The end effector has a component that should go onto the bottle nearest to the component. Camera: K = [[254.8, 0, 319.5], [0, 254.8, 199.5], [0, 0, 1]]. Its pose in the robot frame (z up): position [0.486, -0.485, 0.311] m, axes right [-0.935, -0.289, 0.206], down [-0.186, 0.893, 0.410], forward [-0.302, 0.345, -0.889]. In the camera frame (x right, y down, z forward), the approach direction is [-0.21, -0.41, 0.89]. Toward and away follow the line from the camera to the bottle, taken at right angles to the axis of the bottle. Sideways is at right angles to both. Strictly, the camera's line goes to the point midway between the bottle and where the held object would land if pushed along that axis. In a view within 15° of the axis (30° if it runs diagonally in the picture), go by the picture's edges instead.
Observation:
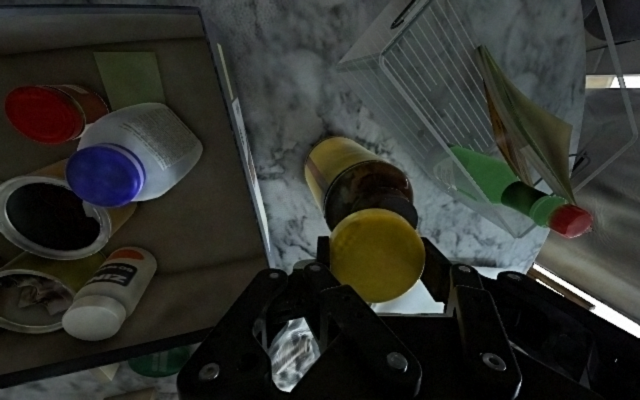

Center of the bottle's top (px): (388, 227)
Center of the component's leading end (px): (371, 251)
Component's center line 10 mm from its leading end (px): (374, 259)
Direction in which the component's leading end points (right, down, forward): [0.03, -0.28, 0.96]
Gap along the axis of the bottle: 31 mm
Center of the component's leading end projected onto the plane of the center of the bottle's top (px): (355, 226)
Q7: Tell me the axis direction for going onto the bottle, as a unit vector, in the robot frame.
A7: [0.00, 0.00, -1.00]
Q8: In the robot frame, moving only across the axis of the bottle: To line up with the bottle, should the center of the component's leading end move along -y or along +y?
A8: -y
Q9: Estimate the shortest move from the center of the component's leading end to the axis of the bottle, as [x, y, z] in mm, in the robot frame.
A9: [-26.3, -3.6, 0.0]
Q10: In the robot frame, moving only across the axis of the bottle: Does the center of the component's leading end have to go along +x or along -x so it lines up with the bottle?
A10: -x
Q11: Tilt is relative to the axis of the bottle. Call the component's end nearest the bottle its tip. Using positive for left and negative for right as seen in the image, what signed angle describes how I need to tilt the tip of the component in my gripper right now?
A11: 6°
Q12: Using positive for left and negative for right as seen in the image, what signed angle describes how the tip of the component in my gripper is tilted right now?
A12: -6°
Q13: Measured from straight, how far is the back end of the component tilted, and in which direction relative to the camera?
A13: 15°, toward the camera
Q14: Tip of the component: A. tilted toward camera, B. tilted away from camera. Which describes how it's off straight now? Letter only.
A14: B
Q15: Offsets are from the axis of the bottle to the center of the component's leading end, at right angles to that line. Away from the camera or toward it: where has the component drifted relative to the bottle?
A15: Toward it
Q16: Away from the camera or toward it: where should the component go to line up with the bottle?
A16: Away from it
